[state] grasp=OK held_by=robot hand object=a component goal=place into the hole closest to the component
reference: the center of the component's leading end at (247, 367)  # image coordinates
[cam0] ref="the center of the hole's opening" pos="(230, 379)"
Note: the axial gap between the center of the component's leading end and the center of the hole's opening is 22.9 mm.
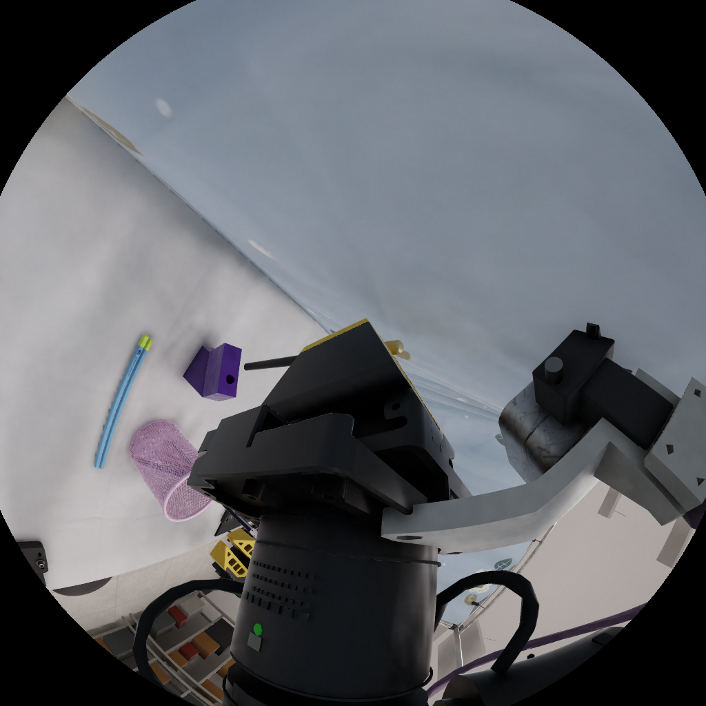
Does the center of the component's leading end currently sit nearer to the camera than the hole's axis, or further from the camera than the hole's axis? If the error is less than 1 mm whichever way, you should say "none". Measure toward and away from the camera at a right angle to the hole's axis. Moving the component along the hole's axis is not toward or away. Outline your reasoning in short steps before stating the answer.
Leading end at (247, 367), hole at (230, 379)
Gap along the axis ≈ 22.9 mm
Pushed straight in, it lands at (235, 371)
Its miss has a component of 7.9 px further from the camera
Scale that way ≈ 0.82 px/mm
Offset = 7.9 / 0.82 = 9.6 mm
Answer: Further
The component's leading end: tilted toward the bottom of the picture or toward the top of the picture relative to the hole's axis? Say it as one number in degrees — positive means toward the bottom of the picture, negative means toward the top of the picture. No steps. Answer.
-6
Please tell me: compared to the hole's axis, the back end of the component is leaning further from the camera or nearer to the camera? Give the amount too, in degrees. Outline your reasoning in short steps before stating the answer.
If it were straight, the component would be seen about 34° from end-on
It's seen about 25° from end-on
Its back end leans 34 - 25 = 9° nearer to the camera, so its leading end points further from the camera
Answer: Nearer, 9 deg
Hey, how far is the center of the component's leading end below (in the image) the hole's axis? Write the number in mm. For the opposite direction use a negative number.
-5.5
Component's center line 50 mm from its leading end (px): (272, 363)
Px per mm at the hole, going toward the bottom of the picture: 1.0
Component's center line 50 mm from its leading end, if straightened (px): (278, 354)
